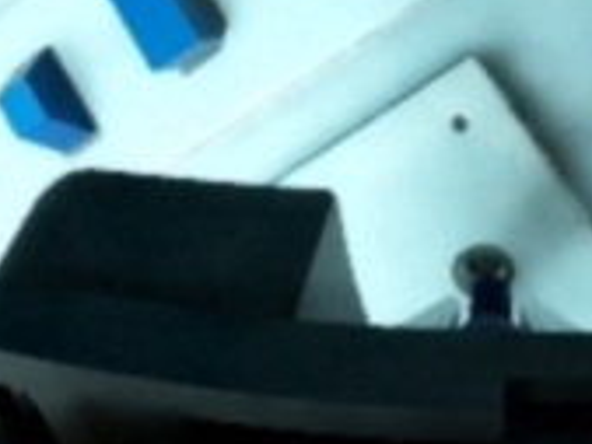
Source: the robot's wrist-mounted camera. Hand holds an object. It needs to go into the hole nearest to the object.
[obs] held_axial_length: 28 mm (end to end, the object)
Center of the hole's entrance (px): [483, 272]
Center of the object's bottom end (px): [490, 292]
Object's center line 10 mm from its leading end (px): [489, 315]
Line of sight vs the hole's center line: 18°
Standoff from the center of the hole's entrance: 1.8 mm
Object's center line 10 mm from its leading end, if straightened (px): [490, 308]
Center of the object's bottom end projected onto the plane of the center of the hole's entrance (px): [490, 289]

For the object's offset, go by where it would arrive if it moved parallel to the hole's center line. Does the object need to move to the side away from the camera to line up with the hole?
No

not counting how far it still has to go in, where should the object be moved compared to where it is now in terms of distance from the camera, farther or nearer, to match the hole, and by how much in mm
nearer, 3.8 mm

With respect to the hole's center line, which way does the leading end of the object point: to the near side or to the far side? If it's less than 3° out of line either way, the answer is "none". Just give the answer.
Near side

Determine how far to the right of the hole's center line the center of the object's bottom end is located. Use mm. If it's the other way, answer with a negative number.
1.7

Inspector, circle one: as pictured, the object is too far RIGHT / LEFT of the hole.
Right
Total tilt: 9°
